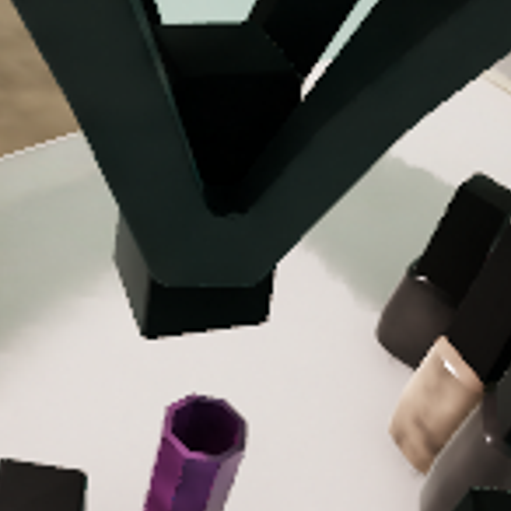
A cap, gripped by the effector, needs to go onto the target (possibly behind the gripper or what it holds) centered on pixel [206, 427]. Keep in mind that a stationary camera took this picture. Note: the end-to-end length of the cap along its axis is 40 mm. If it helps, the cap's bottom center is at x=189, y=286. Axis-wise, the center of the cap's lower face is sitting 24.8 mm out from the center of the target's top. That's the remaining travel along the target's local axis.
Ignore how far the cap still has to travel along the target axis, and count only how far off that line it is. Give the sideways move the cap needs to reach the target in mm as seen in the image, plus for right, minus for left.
+8.3 mm
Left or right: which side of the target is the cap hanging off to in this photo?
left
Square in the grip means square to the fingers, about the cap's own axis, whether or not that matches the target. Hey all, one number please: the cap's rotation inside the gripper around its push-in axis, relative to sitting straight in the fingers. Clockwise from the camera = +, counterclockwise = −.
-9.8°
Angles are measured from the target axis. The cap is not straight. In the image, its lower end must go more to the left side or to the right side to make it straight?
left
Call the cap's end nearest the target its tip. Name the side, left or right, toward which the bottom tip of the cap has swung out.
right
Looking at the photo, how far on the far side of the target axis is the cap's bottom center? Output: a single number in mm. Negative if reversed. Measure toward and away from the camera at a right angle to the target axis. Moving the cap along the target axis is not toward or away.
4.6
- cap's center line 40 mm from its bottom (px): x=221, y=47
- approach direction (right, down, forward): [-0.19, 0.65, 0.73]
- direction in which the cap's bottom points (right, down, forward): [-0.11, 0.64, 0.76]
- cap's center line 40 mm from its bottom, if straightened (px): x=246, y=47
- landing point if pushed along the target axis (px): x=163, y=395
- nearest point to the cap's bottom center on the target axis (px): x=238, y=320
